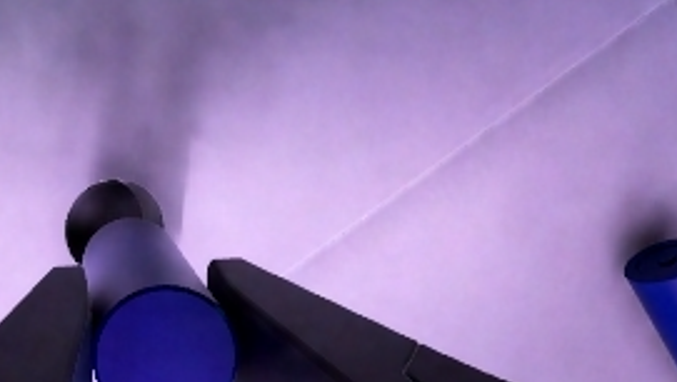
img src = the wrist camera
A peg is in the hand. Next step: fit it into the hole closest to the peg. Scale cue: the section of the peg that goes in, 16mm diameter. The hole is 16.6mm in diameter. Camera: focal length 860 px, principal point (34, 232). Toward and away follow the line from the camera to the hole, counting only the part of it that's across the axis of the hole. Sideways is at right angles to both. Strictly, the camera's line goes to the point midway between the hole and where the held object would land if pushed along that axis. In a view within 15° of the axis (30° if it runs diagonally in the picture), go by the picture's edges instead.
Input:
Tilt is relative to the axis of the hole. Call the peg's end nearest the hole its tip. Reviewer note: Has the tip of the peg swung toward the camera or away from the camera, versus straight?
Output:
The tip has swung 7° away from the camera.
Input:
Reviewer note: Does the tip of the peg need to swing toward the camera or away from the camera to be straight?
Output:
The tip needs to swing 7° toward the camera.
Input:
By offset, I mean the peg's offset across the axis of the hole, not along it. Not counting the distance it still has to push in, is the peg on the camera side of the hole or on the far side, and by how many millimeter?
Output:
On the far side, 4.3 mm.
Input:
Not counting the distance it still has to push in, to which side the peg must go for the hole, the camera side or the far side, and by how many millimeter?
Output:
To the camera side, 4.3 mm.
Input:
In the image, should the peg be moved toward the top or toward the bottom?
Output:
Top
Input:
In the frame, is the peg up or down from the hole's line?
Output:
It's down from the line in the frame.
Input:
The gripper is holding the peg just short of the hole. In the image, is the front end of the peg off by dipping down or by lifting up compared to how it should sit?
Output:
up
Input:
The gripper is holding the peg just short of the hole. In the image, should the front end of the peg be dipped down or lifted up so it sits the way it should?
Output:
down
